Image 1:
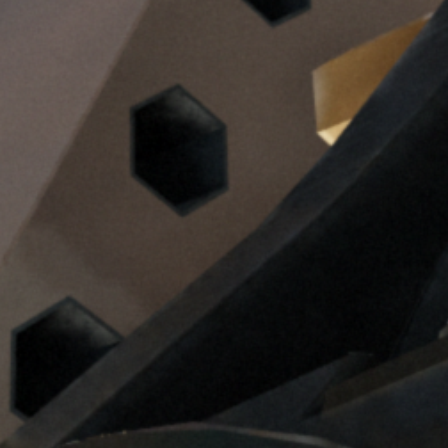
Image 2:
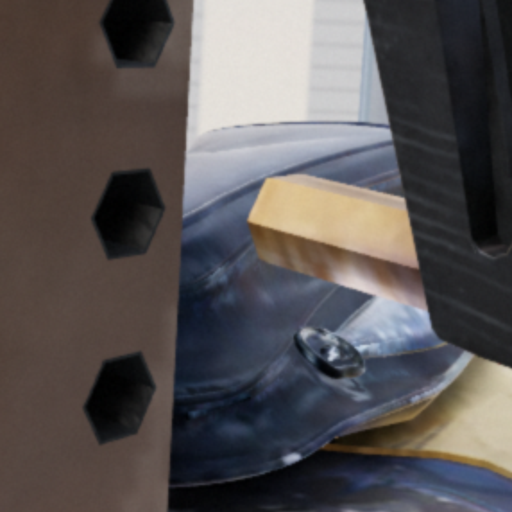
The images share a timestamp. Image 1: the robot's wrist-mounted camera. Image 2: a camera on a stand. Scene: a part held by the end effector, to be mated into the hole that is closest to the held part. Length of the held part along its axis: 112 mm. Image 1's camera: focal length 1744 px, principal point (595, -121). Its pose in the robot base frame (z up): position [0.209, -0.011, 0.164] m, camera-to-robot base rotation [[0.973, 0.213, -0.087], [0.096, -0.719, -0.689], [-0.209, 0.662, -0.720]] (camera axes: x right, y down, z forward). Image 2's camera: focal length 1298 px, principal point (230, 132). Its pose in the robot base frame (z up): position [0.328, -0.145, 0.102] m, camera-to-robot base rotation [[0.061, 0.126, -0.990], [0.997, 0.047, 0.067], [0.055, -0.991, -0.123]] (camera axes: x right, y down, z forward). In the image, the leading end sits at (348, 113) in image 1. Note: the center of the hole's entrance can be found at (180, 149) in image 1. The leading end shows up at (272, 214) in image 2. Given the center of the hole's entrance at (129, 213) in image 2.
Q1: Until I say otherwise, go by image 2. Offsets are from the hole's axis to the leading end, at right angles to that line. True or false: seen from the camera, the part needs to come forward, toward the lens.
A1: False

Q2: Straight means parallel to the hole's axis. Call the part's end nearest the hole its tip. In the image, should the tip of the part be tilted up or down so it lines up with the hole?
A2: down

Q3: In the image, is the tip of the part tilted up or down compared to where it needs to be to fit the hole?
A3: up
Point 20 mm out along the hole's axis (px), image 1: (324, 90)
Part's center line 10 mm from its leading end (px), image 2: (340, 232)
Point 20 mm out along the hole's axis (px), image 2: (244, 241)
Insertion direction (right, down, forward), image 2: [-0.74, -0.12, 0.67]
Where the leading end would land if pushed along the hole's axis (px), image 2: (128, 183)
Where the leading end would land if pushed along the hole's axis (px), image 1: (166, 185)

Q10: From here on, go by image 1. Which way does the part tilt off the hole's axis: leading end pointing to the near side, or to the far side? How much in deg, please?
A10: 2 degrees to the near side

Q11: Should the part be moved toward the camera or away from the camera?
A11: away from the camera

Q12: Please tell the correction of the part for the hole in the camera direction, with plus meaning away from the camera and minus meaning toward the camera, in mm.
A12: +3.0 mm
